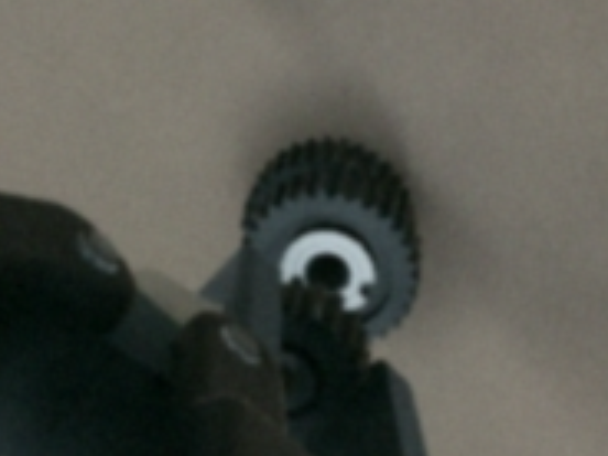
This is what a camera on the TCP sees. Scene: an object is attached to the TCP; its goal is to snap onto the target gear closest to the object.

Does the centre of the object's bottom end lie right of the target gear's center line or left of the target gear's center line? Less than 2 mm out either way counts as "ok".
left
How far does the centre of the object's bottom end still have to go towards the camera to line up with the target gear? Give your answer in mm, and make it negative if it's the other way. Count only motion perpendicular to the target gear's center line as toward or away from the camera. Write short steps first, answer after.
Leading end at (293, 342), target gear at (327, 273)
Gap along the axis ≈ 40.3 mm
Pushed straight on, it lands at (326, 217)
Its miss has a component of 54.0 px closer to the camera
Scale that way ≈ 5.02 px/mm
Offset = 54.0 / 5.02 = 10.8 mm
=> -10.8
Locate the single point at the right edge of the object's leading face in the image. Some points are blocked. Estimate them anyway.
(368, 364)
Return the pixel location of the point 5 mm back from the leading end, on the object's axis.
(287, 362)
